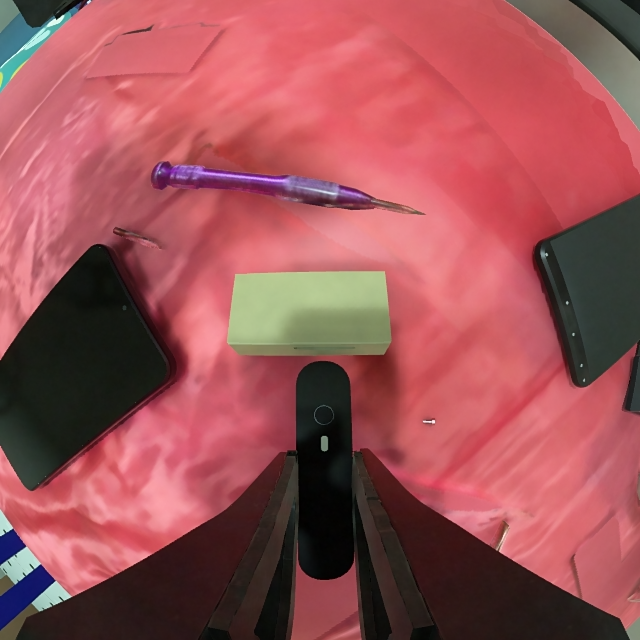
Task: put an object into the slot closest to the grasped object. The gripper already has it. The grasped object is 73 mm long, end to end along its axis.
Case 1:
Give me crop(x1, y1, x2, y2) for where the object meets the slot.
crop(170, 310, 440, 580)
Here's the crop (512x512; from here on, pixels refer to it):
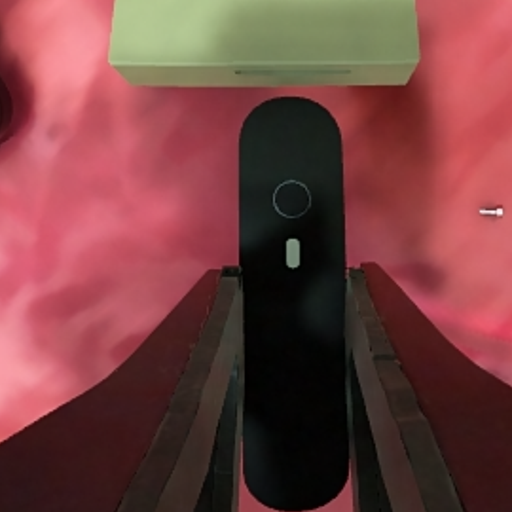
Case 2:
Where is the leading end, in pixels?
(289, 97)
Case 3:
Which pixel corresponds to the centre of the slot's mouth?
(293, 72)
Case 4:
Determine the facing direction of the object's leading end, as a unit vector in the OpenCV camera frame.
[-0.02, -0.93, 0.37]
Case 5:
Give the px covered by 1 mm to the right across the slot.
6.1
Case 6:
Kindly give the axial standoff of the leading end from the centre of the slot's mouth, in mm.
2.3 mm
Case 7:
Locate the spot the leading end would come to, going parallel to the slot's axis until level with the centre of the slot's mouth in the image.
(289, 84)
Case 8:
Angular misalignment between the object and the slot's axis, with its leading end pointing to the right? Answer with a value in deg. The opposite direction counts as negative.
-1
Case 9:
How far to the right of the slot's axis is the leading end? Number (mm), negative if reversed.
-0.6
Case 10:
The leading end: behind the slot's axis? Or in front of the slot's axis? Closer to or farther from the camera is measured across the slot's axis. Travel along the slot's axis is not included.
behind
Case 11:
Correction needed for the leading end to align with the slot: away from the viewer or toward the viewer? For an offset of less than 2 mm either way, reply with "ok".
toward
